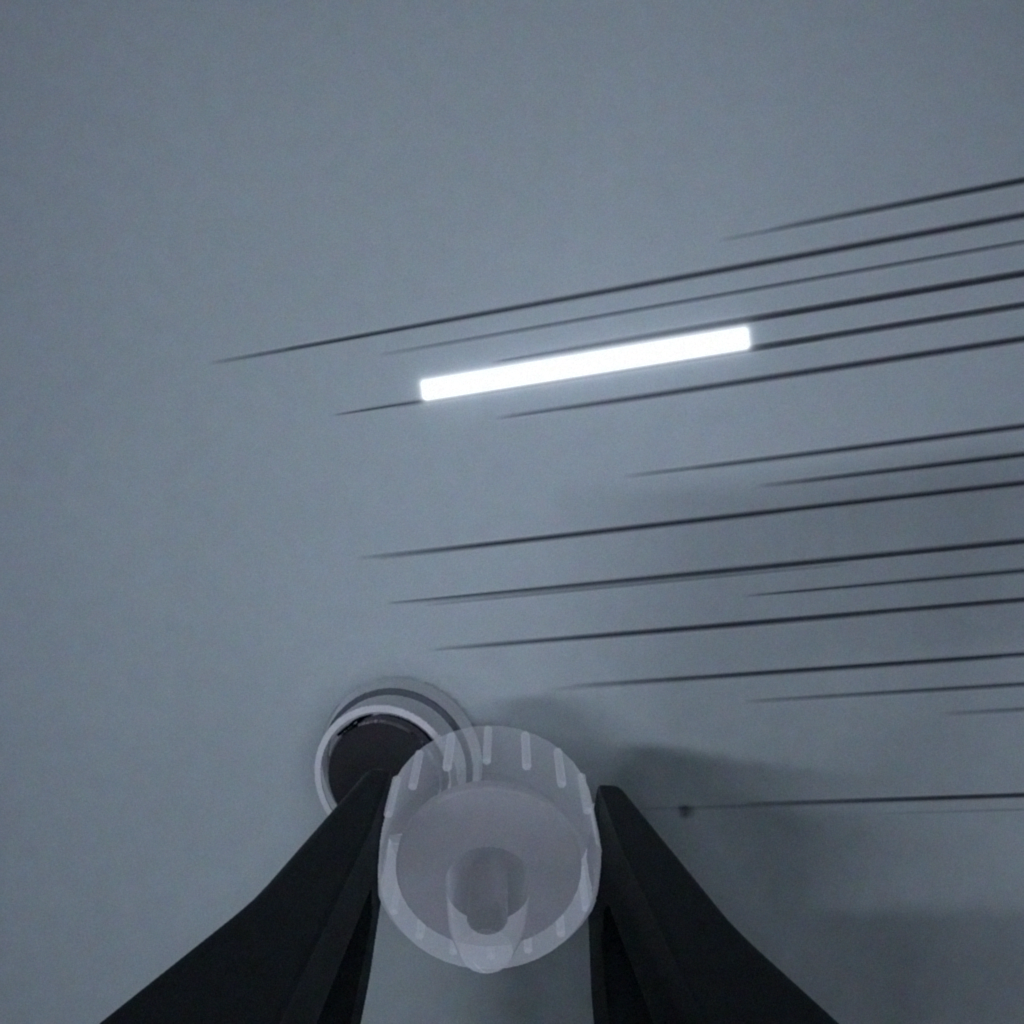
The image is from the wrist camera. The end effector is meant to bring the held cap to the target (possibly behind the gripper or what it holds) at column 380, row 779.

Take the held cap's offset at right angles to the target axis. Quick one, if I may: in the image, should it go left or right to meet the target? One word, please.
left
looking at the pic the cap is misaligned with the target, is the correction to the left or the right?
to the left
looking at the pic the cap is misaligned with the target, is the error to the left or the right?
to the right
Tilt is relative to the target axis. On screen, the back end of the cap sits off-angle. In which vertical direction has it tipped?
Down
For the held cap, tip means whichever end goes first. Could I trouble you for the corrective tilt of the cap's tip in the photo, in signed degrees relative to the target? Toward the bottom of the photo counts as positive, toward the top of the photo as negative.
+8°
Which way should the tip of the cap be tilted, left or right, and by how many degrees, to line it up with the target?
Right, 12 degrees
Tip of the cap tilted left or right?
Left
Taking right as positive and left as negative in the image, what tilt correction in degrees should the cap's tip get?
12°
